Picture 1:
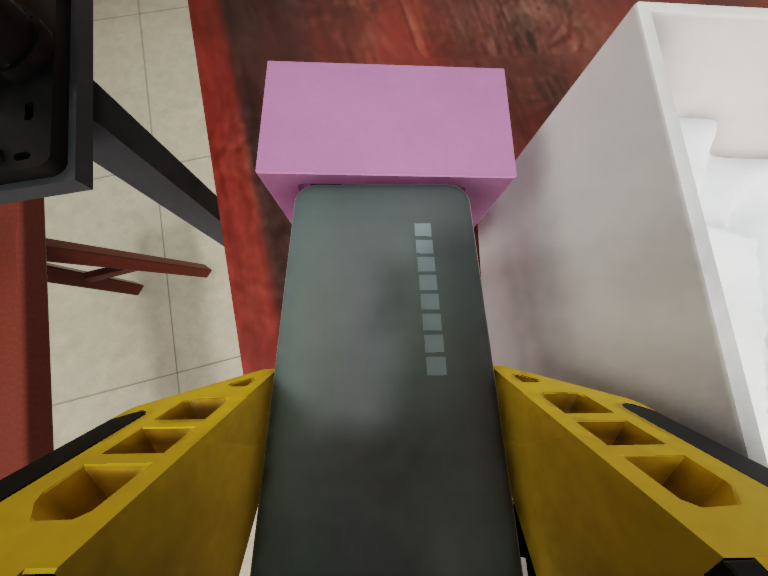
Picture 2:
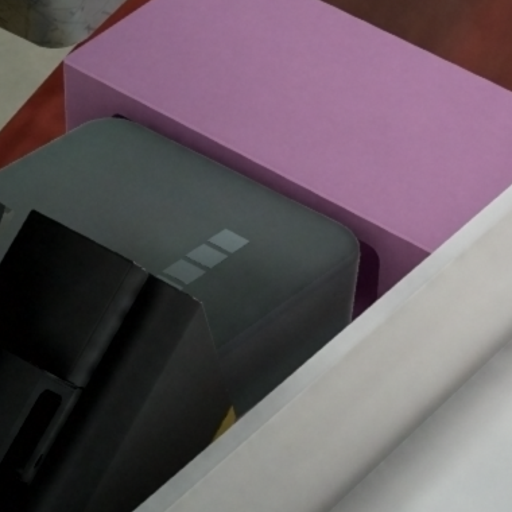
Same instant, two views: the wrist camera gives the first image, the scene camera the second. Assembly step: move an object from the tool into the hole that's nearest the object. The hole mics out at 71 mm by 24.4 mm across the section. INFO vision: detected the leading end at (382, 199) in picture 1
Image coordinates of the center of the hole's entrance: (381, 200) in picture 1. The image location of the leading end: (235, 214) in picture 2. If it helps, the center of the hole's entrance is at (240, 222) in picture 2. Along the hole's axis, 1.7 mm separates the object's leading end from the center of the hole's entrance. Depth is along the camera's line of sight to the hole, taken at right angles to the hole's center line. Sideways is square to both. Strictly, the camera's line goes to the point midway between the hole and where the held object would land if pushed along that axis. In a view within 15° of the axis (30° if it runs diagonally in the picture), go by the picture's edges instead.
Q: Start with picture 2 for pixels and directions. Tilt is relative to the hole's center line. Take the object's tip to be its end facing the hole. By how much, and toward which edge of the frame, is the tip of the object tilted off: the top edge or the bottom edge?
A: 4.1° toward the bottom edge

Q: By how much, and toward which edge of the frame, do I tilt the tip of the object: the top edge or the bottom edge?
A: 4.1° toward the top edge

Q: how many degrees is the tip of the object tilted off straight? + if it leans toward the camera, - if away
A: -6.3°

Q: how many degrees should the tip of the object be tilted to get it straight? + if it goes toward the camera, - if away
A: +6.3°

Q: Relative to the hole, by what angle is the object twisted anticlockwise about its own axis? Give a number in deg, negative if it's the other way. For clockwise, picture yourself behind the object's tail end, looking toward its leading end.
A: 1.2

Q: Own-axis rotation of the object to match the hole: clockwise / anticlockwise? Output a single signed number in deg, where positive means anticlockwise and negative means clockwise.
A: -1.2

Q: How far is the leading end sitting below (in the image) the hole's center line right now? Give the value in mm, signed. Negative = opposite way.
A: -1.8

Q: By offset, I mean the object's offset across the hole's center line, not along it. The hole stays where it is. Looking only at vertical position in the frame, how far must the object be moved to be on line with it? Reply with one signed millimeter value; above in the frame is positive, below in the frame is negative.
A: -1.8 mm

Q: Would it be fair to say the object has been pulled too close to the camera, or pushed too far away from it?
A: pulled

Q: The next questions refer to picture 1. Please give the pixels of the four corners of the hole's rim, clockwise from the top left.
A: (295, 183), (468, 186), (451, 214), (309, 212)

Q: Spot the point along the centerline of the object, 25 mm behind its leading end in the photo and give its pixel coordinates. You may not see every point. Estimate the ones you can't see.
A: (382, 250)

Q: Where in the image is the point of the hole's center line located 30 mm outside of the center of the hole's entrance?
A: (382, 263)

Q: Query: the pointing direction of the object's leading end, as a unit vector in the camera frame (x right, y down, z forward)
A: [-0.01, -0.94, 0.33]

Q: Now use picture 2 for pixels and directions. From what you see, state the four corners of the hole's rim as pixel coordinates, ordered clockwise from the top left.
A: (110, 108), (380, 250), (374, 338), (112, 196)

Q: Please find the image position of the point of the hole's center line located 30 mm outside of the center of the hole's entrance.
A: (145, 297)

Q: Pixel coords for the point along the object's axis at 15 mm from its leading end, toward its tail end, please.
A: (189, 244)

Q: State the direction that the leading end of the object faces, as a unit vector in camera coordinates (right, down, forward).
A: [0.53, -0.37, 0.76]

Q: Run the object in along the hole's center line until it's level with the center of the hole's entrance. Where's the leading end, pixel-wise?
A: (241, 210)

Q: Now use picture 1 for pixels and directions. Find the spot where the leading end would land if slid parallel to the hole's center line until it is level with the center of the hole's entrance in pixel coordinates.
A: (382, 196)
